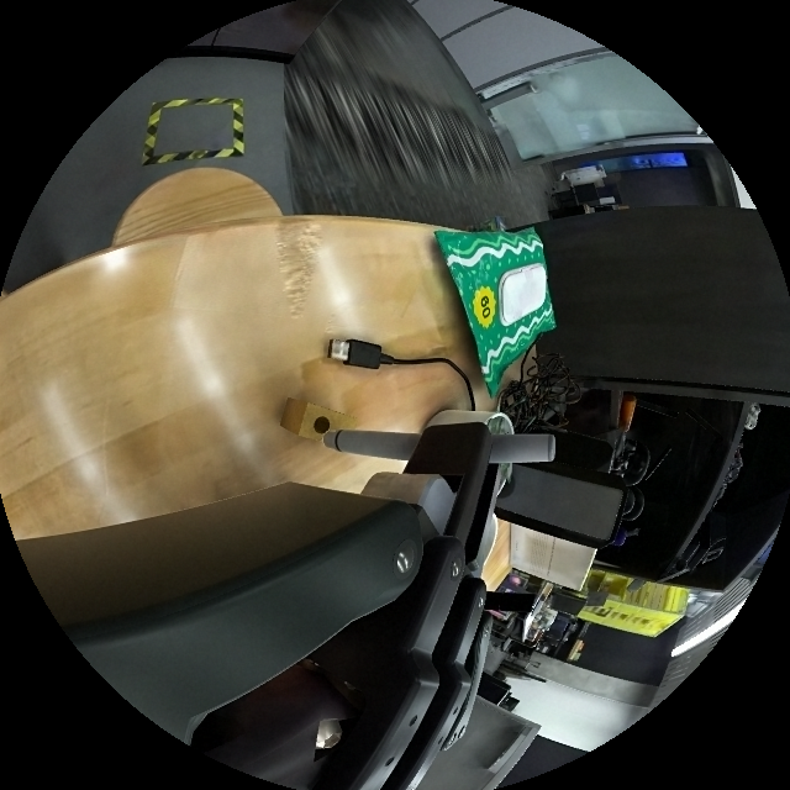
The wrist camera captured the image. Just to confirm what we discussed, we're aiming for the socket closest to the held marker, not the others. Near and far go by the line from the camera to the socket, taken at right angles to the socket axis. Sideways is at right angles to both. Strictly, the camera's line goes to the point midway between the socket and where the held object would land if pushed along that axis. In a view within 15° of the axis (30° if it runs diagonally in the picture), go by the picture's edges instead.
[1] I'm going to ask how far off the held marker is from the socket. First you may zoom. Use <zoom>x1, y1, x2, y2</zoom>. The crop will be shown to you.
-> <zoom>270, 360, 400, 490</zoom>
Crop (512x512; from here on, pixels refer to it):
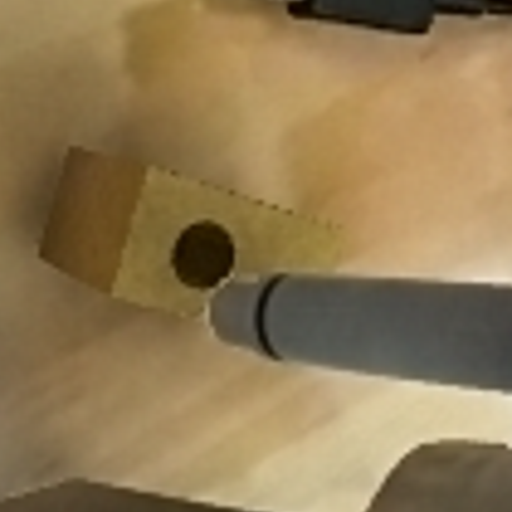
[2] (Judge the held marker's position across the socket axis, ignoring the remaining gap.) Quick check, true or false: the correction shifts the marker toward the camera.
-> False
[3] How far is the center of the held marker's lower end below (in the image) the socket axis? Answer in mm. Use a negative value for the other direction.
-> 6.7
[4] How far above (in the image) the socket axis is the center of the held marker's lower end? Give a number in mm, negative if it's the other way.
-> -6.7
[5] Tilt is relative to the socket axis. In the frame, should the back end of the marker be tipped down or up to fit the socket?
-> down
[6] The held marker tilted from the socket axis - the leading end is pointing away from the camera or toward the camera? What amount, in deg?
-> 7° toward
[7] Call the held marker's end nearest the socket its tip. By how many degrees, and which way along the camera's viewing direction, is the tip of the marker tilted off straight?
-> 7° toward the camera
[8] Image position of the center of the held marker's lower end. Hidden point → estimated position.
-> x=200, y=309
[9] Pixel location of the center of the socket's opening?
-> x=203, y=255
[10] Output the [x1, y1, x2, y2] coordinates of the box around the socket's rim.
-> [172, 220, 234, 290]
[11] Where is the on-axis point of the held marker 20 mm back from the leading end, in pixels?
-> x=309, y=319
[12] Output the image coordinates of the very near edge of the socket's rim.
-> x=174, y=243
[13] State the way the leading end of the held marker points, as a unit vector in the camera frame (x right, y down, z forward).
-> [-0.80, 0.06, 0.60]
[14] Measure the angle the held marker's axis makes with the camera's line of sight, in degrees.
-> 38
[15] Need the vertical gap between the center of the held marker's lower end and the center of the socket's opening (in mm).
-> 8.0
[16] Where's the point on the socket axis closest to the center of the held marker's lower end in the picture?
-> x=232, y=265
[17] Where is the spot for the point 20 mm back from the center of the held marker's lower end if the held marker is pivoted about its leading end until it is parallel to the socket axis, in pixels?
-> x=282, y=346
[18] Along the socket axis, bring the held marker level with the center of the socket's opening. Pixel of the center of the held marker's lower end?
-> x=172, y=297
